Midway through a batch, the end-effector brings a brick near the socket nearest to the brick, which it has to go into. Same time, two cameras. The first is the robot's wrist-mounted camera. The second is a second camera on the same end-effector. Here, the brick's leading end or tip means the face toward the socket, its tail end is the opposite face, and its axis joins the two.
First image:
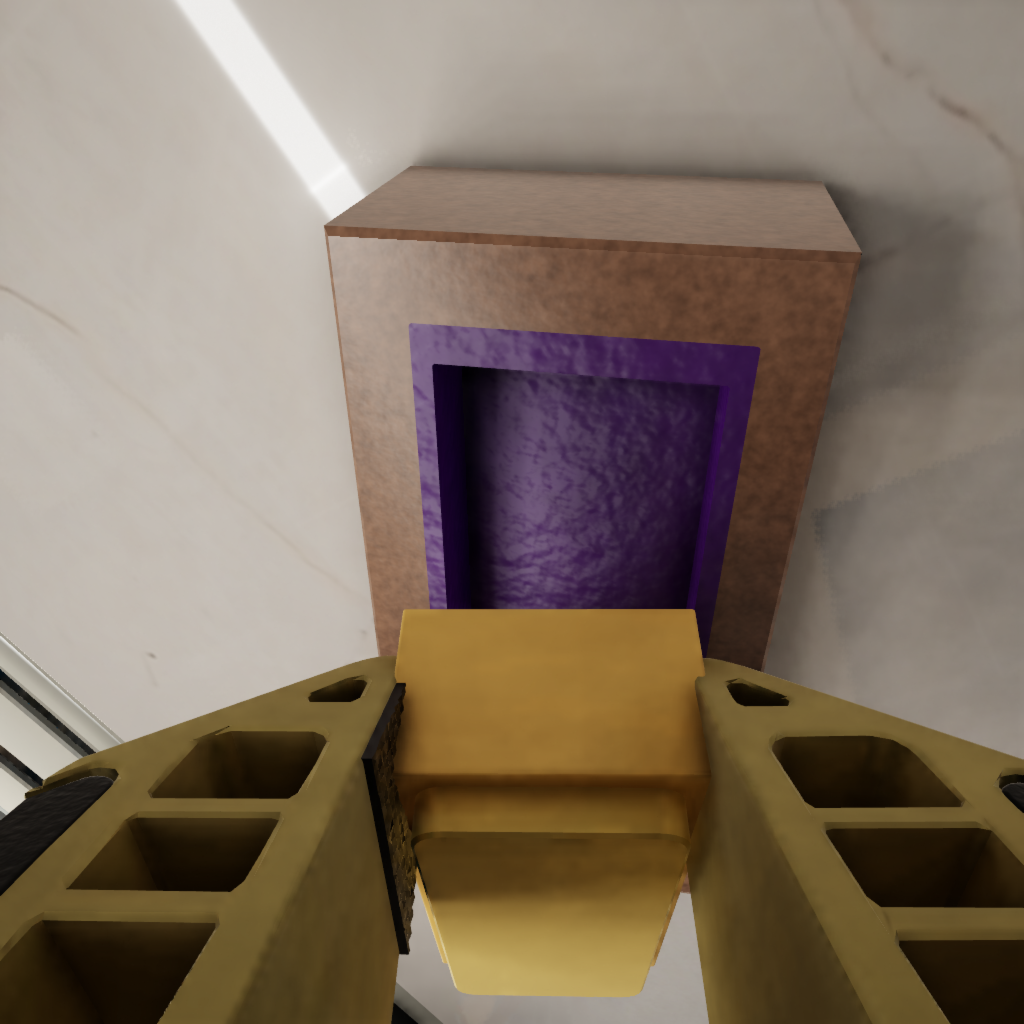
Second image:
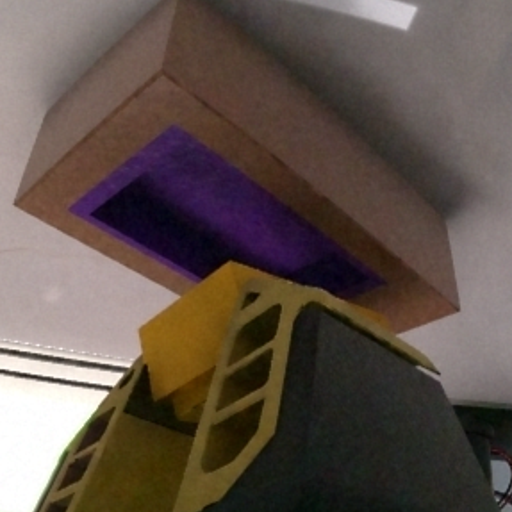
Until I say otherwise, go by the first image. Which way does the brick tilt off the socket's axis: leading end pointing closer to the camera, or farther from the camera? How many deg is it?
12 degrees closer
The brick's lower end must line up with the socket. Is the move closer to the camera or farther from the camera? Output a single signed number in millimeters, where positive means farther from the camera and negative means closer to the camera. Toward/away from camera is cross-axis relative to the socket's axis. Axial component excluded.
-14.5
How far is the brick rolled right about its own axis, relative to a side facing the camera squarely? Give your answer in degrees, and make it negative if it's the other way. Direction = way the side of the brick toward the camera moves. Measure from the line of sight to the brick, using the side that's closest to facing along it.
0
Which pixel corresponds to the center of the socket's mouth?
(566, 594)
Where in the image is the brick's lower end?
(547, 746)
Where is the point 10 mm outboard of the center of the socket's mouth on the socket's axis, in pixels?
(556, 641)
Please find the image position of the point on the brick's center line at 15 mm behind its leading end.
(548, 858)
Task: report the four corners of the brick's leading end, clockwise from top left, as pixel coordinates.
(402, 607), (695, 607), (643, 838), (451, 836)
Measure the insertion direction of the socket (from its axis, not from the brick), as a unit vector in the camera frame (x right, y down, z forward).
[0.19, -0.55, 0.82]
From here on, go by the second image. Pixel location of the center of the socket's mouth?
(237, 247)
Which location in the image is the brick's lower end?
(273, 321)
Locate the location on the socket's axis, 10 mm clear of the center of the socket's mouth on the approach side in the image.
(234, 280)
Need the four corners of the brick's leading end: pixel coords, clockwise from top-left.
(137, 328), (230, 259), (385, 315), (302, 362)
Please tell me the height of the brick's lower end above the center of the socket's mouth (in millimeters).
15.3
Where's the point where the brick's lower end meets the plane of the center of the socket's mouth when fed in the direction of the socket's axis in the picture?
(274, 271)
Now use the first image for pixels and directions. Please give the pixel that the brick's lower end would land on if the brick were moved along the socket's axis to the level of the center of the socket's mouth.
(562, 668)
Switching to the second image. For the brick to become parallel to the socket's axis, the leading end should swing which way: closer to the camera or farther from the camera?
farther
